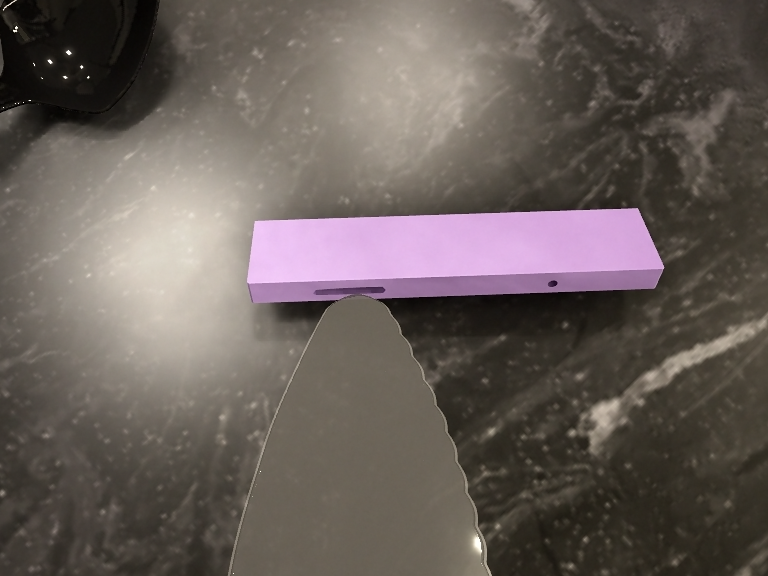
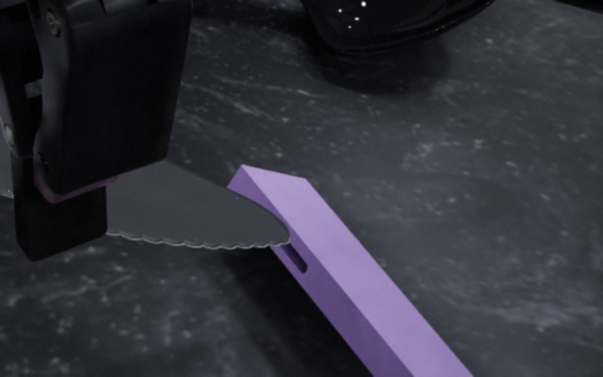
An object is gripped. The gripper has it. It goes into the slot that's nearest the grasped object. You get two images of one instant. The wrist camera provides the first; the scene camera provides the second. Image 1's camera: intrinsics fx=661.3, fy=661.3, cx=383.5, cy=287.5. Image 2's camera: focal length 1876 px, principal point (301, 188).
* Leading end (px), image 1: (356, 293)
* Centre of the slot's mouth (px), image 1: (349, 291)
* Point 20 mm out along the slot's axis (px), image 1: (349, 338)
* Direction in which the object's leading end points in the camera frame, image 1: [-0.04, -0.75, 0.66]
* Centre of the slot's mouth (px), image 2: (285, 245)
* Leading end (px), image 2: (285, 225)
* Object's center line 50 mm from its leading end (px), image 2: (160, 202)
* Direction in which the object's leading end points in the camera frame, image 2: [0.68, 0.14, 0.72]
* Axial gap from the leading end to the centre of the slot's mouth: 8.7 mm
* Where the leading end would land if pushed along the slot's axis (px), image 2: (305, 229)
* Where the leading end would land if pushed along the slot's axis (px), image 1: (356, 273)
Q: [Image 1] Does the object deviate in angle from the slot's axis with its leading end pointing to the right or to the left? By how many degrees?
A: 0 deg
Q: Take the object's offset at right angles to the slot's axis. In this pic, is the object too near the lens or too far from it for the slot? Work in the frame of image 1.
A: Too near
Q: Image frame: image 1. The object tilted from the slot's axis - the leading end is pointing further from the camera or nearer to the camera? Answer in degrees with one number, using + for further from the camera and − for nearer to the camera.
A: 0
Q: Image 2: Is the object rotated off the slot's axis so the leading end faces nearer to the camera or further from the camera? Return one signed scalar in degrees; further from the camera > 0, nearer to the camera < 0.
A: -1
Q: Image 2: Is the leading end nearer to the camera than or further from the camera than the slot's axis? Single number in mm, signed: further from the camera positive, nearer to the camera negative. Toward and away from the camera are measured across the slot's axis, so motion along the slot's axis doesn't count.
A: -6.6
